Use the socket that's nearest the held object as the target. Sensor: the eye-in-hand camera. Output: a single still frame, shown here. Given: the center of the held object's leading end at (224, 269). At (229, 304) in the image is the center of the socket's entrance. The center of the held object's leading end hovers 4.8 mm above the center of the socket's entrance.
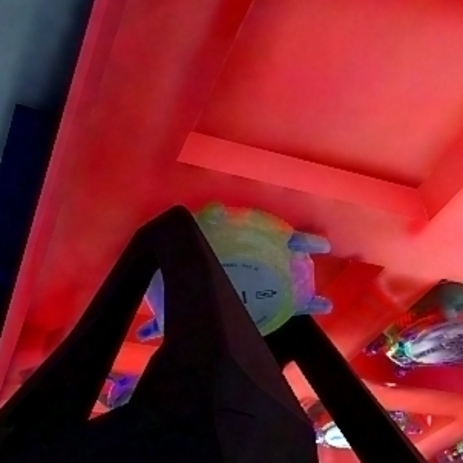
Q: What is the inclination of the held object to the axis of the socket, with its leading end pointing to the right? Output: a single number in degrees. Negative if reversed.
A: -2

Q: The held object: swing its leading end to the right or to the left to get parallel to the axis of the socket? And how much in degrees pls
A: right, 2°

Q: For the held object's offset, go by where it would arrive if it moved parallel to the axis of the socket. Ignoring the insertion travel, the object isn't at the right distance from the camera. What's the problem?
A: It's too close to the camera.

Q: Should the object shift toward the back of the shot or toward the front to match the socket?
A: Toward the back

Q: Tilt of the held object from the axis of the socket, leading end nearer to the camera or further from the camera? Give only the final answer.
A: further

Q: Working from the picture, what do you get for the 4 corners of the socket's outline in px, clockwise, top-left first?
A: (149, 216), (386, 266), (287, 367), (91, 337)

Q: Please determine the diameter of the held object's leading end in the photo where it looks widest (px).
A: 166 px

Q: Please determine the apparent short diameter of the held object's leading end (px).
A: 121 px

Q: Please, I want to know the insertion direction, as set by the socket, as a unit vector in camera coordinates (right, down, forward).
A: [-0.02, -0.76, 0.65]

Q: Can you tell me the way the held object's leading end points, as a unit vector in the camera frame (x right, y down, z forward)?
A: [-0.03, -0.64, 0.77]

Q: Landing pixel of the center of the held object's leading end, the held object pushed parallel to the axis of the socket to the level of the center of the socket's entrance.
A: (222, 254)
